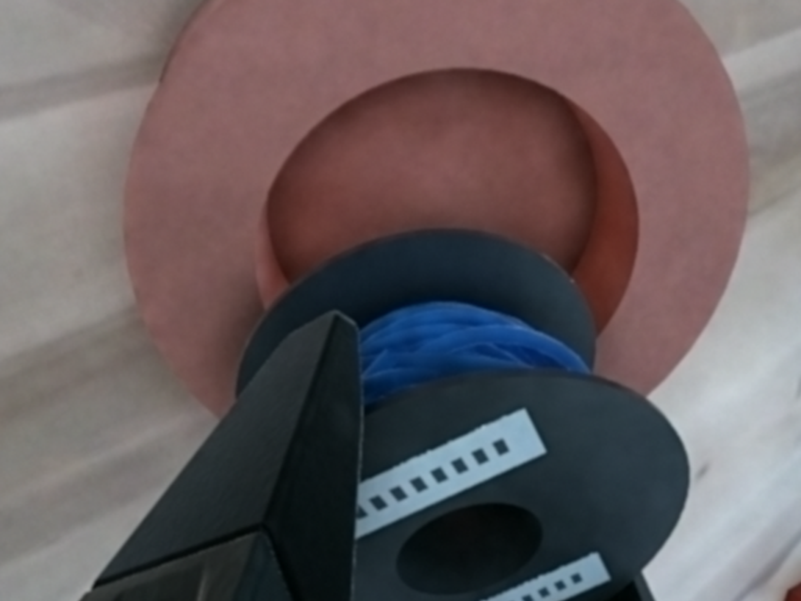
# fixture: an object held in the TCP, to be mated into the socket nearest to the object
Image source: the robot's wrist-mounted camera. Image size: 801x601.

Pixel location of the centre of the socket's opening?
[453, 266]
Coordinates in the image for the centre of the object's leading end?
[423, 384]
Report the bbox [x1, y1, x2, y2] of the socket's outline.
[255, 68, 638, 414]
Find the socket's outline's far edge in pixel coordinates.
[485, 408]
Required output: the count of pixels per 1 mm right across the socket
5.3
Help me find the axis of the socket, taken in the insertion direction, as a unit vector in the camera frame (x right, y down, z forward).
[-0.13, -0.48, 0.87]
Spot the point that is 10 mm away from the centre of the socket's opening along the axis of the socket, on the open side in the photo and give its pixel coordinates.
[462, 293]
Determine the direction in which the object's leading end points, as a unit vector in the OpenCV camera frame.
[-0.21, -0.55, 0.81]
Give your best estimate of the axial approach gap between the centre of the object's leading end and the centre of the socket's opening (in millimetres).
5.3
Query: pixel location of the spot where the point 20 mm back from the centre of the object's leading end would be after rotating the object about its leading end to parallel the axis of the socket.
[437, 458]
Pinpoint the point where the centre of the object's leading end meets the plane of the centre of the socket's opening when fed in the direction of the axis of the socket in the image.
[419, 368]
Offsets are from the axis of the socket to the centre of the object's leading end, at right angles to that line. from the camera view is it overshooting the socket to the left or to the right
to the left
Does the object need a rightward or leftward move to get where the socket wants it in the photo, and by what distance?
Rightward, 11.3 mm
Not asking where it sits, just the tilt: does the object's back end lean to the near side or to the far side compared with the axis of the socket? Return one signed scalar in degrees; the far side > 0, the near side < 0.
6.2
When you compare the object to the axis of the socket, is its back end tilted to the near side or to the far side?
far side
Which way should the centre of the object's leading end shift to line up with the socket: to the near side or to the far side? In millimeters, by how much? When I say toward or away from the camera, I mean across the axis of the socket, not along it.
21.4 mm to the near side
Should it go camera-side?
Yes.
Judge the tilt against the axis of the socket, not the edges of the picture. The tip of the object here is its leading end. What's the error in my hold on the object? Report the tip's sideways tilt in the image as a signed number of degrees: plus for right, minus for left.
-3.3°
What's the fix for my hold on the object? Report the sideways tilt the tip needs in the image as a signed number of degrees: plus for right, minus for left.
3.3°
